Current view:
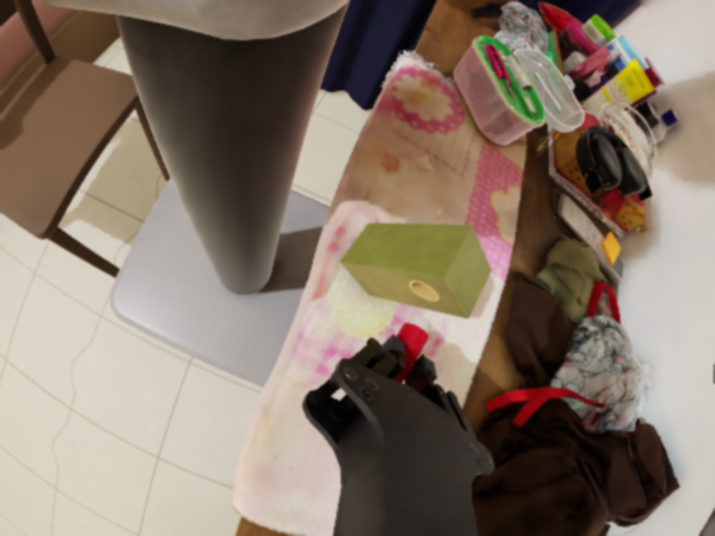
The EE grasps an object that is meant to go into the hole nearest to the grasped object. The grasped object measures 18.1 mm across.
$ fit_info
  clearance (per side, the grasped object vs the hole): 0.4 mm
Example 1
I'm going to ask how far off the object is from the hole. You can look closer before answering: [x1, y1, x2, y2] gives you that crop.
[380, 240, 520, 380]
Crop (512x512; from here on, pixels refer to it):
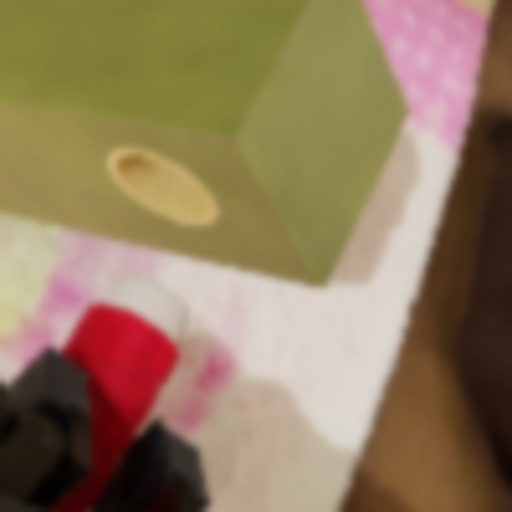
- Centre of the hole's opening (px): (162, 187)
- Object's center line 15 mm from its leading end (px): (111, 369)
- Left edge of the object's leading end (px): (117, 275)
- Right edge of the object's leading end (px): (191, 317)
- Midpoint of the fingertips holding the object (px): (88, 414)
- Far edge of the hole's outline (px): (152, 205)
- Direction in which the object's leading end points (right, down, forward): [0.53, -0.76, 0.36]
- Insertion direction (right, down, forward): [0.54, -0.76, 0.36]
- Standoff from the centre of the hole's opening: 20 mm
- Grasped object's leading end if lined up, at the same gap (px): (107, 279)
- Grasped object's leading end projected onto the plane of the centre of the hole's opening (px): (208, 201)
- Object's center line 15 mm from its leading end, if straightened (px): (111, 369)

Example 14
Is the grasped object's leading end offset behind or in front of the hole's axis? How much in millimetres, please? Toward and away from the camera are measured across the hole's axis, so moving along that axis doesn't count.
Hard to tell from this view: somewhere between 13 mm in front and 2 mm in front. A closer look or another angle would help.

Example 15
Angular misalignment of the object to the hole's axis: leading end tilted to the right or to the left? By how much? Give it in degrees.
Left, 1 degree

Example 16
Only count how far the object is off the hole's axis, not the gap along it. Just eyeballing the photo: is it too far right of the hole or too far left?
It's too far right.
